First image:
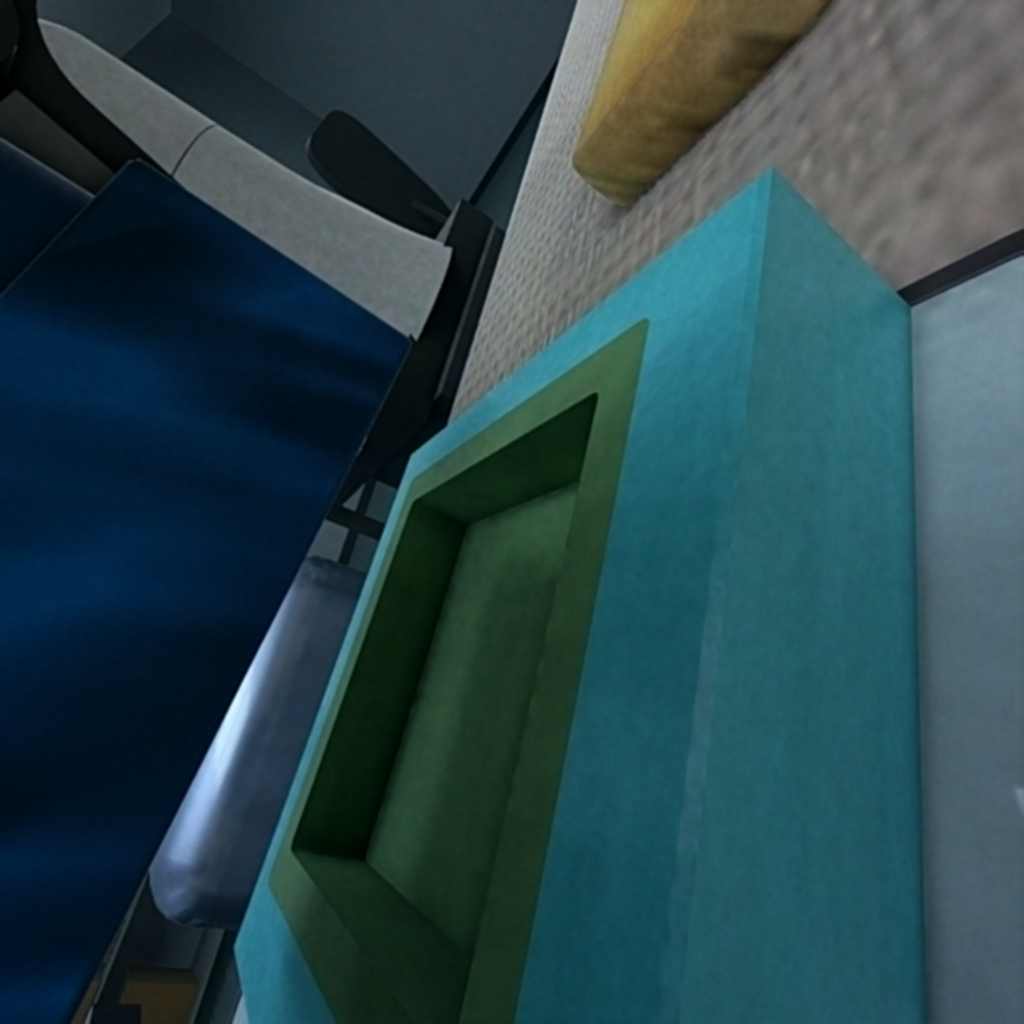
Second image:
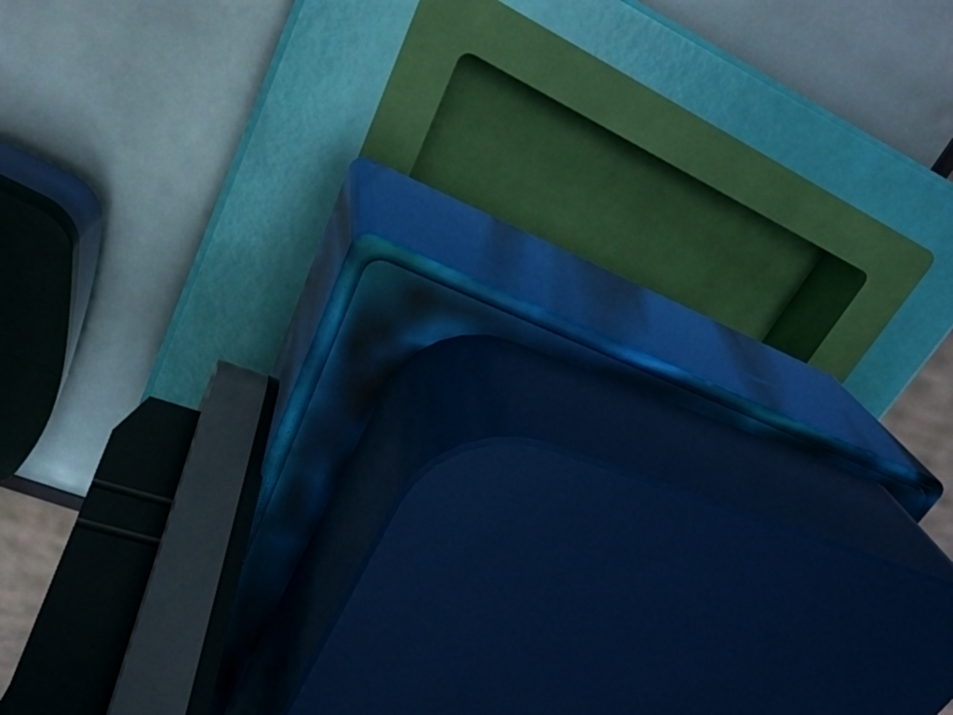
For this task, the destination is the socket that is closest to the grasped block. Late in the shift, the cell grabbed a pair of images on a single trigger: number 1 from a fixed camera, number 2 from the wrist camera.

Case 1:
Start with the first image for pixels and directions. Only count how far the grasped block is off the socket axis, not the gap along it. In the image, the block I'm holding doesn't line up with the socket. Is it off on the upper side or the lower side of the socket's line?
lower

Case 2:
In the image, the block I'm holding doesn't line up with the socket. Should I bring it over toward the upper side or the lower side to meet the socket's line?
upper

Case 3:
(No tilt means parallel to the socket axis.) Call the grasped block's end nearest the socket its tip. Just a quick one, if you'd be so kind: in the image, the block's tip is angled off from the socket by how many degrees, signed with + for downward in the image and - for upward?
+4.4°

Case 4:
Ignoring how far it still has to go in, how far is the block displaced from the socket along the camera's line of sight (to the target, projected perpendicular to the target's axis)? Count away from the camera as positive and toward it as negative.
-10 mm

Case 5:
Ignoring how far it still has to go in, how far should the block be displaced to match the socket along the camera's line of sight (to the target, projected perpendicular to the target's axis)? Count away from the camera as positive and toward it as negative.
+10 mm

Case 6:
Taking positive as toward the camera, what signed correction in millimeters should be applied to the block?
-10 mm
